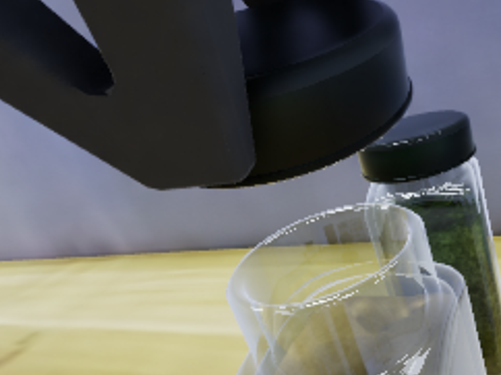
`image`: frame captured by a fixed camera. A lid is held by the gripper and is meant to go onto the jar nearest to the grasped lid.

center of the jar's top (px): (326, 245)
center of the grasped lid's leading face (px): (288, 110)
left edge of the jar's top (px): (223, 284)
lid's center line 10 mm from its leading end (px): (268, 53)
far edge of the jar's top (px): (315, 212)
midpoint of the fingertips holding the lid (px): (277, 99)

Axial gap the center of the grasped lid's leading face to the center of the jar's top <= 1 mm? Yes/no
no
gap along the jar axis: 26.0 mm
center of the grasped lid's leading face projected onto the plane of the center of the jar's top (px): (332, 240)

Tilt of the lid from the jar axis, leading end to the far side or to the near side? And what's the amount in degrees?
far side, 17.5 degrees
